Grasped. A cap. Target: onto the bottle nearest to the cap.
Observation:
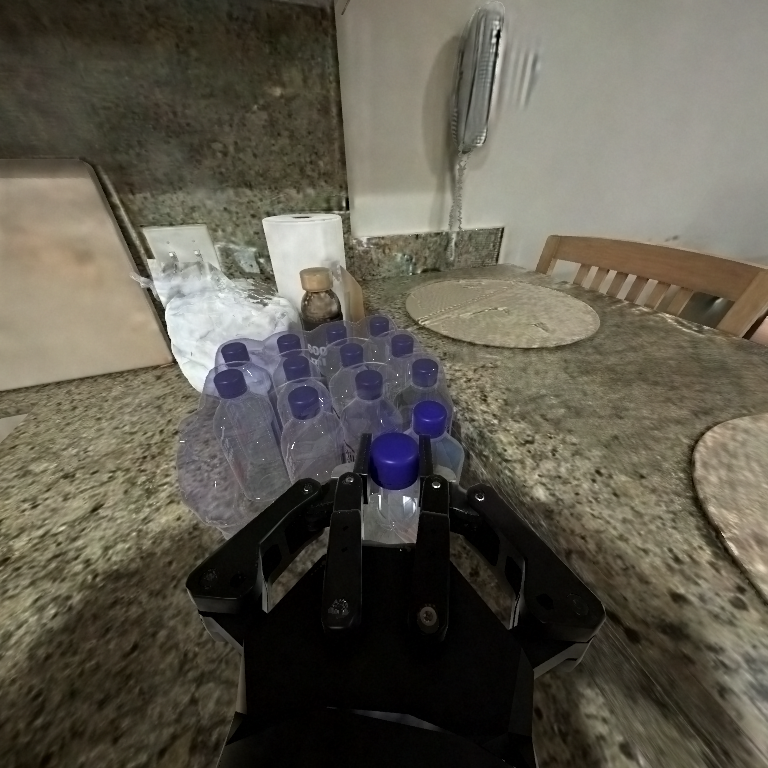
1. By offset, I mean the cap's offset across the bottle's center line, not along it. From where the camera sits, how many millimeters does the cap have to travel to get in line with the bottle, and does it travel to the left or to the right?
1.7 mm, to the right

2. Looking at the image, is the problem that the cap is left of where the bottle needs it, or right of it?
It's left of it.

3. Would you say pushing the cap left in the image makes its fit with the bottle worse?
Yes

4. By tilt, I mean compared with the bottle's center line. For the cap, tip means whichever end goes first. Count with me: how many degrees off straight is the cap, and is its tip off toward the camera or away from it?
9 degrees, toward the camera.

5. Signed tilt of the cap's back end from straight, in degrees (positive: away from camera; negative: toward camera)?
+9°

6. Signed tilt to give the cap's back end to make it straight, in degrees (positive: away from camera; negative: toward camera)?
-9°
